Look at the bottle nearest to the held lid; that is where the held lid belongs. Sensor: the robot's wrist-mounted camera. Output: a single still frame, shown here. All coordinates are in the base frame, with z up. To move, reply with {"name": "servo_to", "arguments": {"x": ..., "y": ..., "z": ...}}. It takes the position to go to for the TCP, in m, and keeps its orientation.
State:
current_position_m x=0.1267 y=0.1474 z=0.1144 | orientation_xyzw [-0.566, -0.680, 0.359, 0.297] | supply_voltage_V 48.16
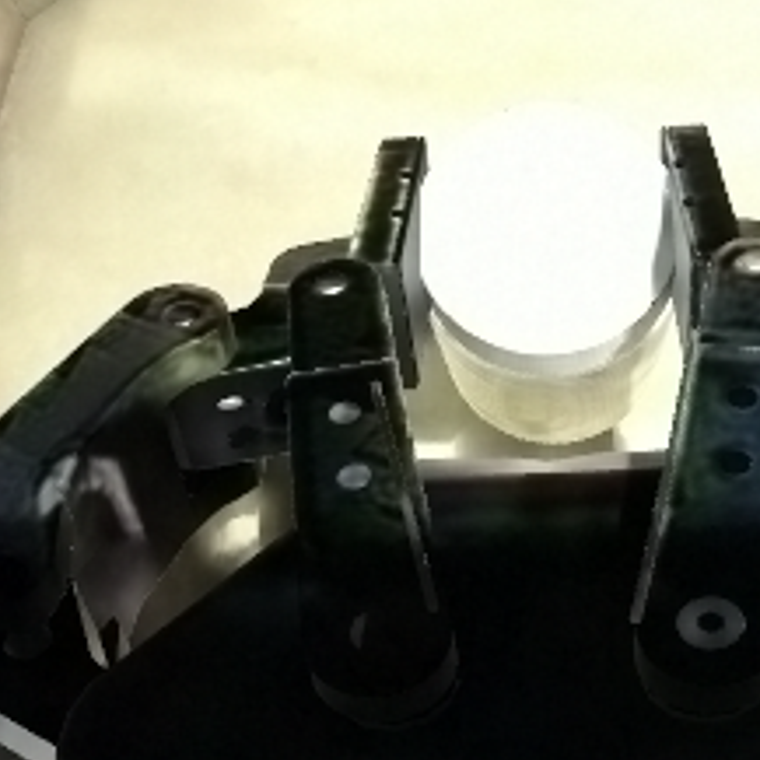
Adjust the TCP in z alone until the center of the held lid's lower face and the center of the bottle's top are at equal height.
{"name": "servo_to", "arguments": {"x": 0.1267, "y": 0.1474, "z": 0.0953}}
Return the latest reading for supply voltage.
48.16 V
